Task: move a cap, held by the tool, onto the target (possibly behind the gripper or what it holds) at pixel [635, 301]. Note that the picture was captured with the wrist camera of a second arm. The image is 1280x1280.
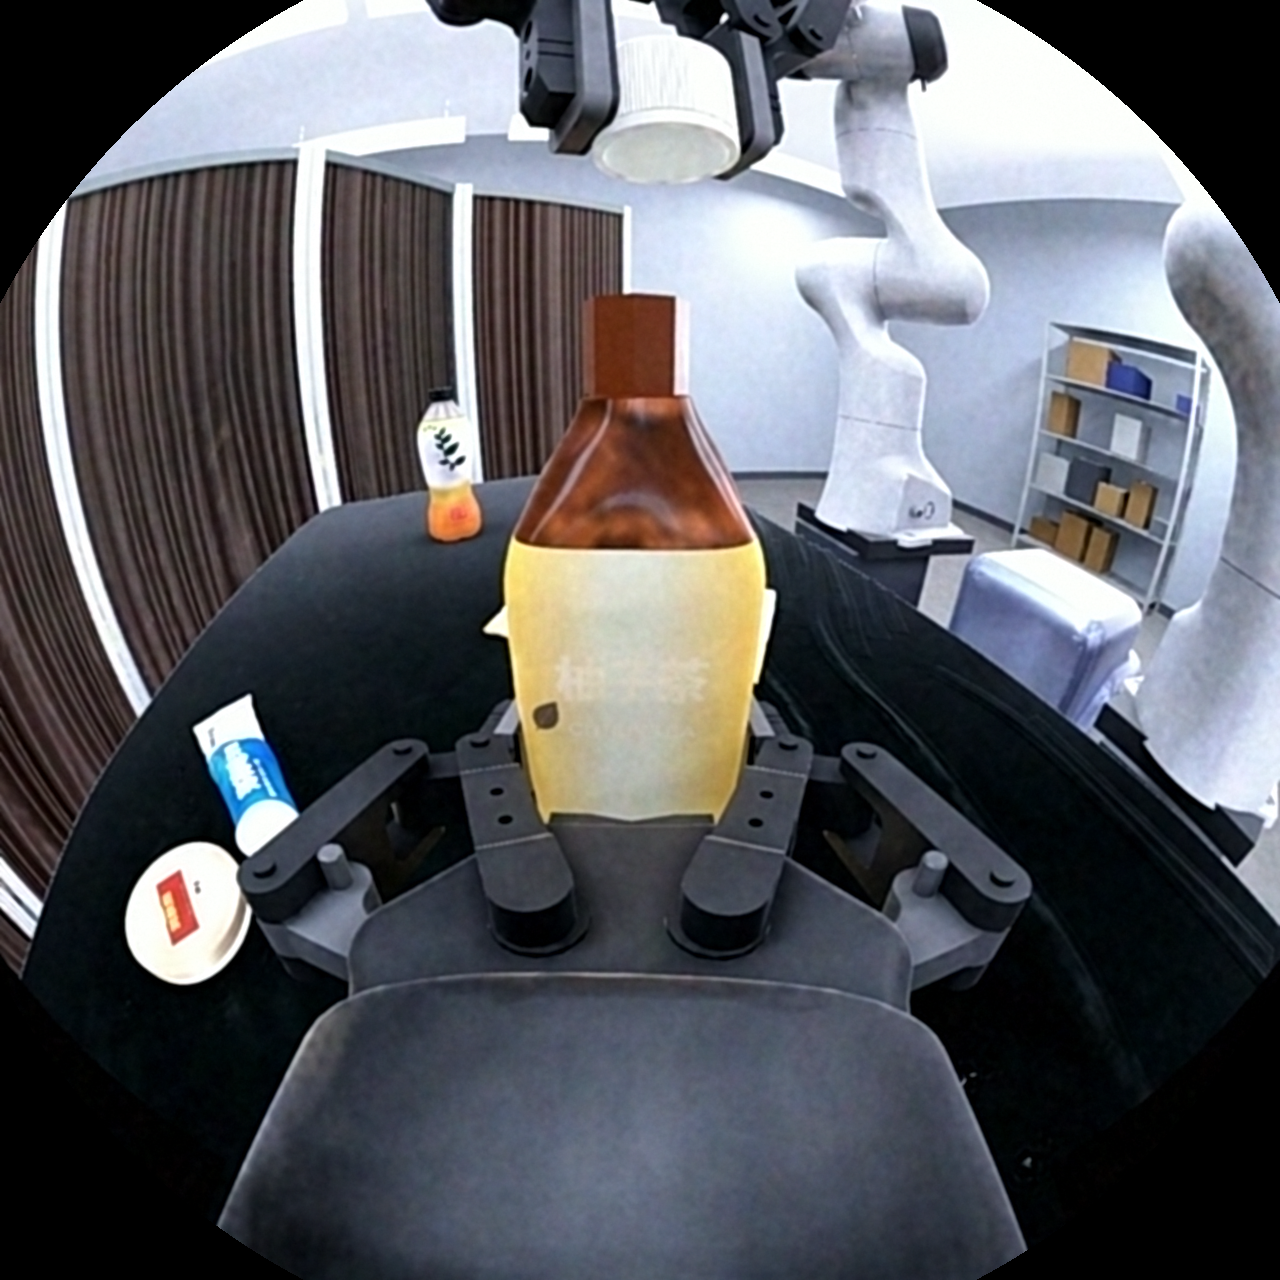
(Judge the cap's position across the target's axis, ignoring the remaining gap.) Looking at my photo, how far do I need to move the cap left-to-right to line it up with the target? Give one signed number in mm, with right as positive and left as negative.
-6 mm
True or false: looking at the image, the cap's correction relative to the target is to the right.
False
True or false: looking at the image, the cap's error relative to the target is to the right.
True
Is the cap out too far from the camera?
No
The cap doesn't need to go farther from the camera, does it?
Yes, it does.
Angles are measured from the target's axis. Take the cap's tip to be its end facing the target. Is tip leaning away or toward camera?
toward
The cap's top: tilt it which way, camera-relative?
Toward the camera.
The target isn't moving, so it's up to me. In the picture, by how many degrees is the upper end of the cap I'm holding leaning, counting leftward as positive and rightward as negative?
2.4°
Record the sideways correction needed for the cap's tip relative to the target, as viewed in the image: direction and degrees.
Left, 2.4°
